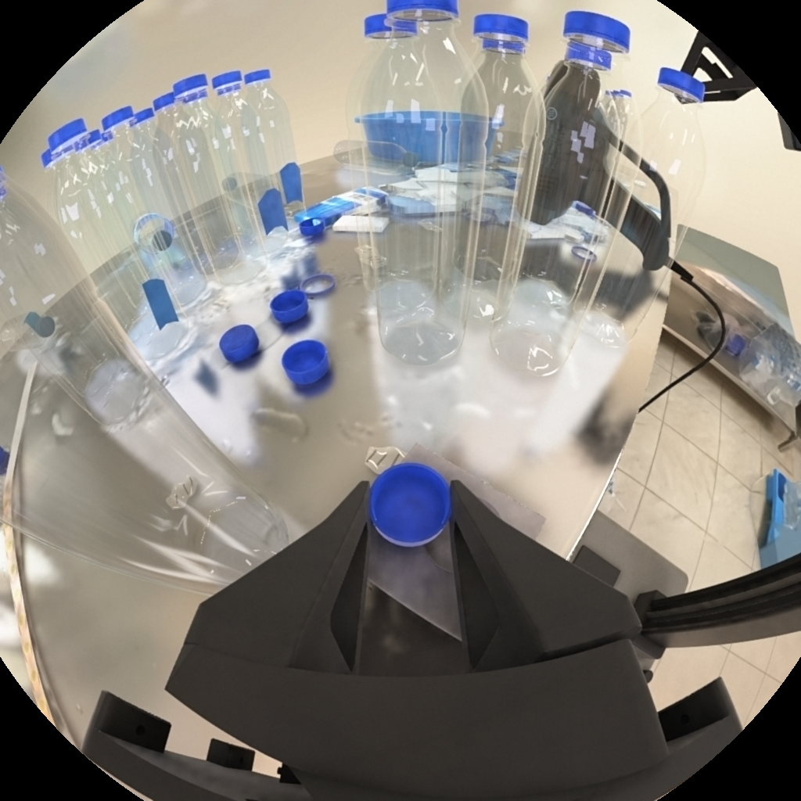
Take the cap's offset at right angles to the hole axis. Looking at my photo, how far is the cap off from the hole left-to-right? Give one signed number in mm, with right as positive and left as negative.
-22 mm

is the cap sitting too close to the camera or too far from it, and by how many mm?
too far from the camera, 3 mm

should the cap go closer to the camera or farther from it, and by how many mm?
closer to the camera, 3 mm

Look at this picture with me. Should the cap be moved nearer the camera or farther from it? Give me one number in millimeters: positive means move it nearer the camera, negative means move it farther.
+3 mm
